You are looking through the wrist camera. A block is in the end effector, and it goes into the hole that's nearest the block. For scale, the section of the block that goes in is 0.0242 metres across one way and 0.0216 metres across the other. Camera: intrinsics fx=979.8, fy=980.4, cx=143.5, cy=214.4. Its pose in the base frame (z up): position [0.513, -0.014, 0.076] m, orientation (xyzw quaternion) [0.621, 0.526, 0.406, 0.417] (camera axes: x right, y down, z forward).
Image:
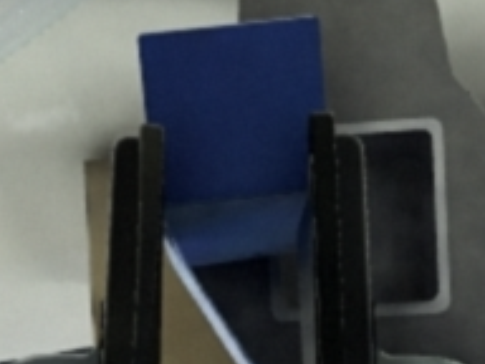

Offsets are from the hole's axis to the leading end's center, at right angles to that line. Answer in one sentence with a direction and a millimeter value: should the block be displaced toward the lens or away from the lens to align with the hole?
It should be displaced 2 mm toward the lens.
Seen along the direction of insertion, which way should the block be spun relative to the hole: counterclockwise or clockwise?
It should be spun clockwise.
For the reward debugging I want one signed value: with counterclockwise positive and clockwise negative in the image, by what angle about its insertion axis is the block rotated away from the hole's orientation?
5°
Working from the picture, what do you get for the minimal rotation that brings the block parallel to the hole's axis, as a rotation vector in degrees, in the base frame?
[0, 0, 1]
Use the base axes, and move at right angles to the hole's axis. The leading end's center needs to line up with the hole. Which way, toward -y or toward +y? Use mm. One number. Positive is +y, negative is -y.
+18
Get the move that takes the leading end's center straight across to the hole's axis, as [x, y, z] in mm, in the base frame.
[0.0, 17.5, 6.1]
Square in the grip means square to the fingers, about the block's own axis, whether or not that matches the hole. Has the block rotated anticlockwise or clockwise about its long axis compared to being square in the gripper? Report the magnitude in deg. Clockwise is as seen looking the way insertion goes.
9 degrees anticlockwise
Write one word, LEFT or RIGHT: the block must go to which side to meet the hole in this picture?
RIGHT
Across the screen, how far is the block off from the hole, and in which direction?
18 mm to the left
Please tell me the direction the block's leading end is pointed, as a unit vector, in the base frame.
[1.00, -0.02, 0.00]
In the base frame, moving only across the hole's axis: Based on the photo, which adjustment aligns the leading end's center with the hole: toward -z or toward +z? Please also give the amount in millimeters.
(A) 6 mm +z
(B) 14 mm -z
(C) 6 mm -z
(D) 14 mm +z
A
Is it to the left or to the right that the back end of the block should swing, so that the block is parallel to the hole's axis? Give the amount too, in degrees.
1 degree left
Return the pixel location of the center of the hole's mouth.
[358, 217]
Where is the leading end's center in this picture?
[238, 185]
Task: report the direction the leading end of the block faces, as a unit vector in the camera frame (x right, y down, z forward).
[0.10, 0.32, 0.94]
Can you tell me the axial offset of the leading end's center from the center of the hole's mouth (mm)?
2
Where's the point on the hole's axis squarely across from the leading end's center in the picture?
[360, 211]
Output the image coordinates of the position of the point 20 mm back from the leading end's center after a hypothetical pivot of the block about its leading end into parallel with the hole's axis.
[234, 134]
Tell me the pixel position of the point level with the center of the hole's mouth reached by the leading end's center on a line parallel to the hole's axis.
[238, 191]
